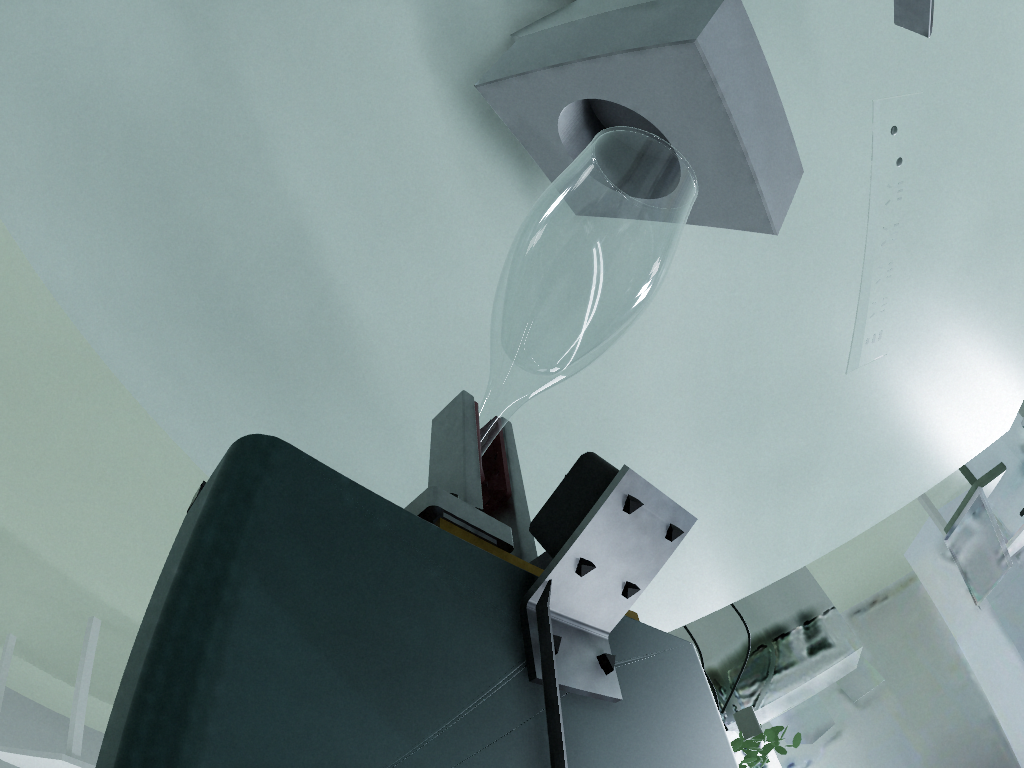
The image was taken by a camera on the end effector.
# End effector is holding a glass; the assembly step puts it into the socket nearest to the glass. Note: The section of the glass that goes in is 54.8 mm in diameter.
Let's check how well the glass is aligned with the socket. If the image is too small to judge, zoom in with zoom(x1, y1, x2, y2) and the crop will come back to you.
zoom(370, 0, 920, 550)
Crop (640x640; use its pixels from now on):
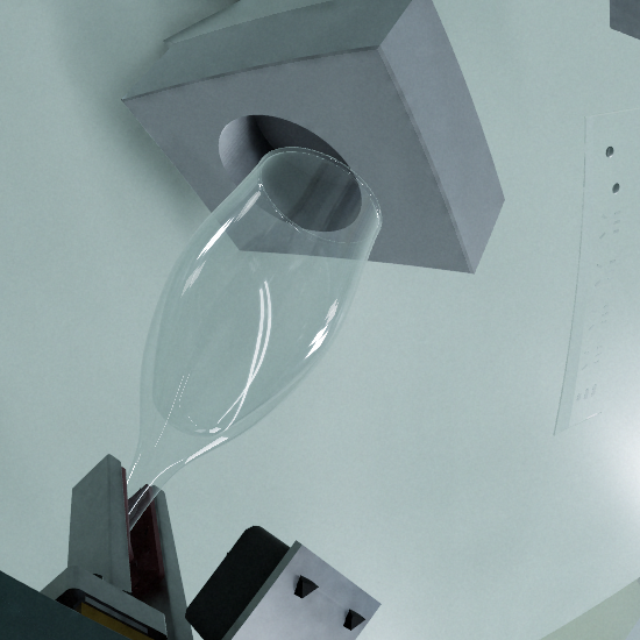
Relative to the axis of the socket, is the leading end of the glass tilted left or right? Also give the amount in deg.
0 deg
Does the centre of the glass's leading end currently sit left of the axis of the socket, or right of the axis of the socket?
Right
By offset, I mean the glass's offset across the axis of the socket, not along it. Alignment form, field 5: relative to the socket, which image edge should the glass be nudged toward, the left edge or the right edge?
Left edge
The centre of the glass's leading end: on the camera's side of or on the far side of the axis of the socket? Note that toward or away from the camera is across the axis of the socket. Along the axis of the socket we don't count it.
Camera's side
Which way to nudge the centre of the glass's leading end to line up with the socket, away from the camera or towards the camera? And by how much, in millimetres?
Away, 8.3 mm
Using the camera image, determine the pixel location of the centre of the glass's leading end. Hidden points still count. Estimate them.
[319, 197]
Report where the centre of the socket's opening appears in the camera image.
[288, 176]
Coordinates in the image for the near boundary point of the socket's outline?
[314, 133]
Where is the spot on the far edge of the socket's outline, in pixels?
[266, 212]
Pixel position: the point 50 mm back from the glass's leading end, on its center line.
[253, 302]
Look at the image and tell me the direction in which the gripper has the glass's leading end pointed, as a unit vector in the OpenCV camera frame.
[0.52, -0.84, 0.16]
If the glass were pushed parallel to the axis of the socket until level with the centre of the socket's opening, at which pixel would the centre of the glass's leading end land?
[326, 186]
